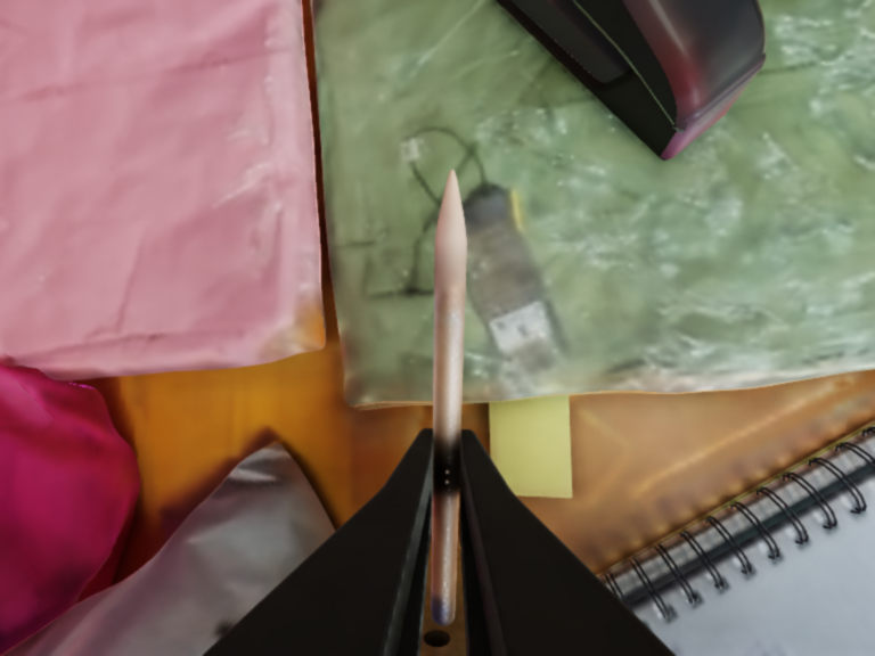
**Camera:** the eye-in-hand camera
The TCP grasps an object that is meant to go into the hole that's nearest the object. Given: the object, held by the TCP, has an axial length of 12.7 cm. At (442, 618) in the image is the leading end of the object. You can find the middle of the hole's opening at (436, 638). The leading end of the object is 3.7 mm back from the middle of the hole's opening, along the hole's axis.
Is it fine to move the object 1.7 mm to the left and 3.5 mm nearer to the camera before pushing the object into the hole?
Not yet. Swing the object's back end 23° further from the camera, pivoting on its leading end. Then make that move, and slide it straight in.
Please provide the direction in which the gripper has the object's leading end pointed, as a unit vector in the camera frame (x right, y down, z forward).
[-0.01, 0.96, 0.29]
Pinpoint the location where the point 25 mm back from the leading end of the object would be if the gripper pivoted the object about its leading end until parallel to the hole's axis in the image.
(444, 531)
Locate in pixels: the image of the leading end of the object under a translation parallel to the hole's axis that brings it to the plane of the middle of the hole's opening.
(442, 631)
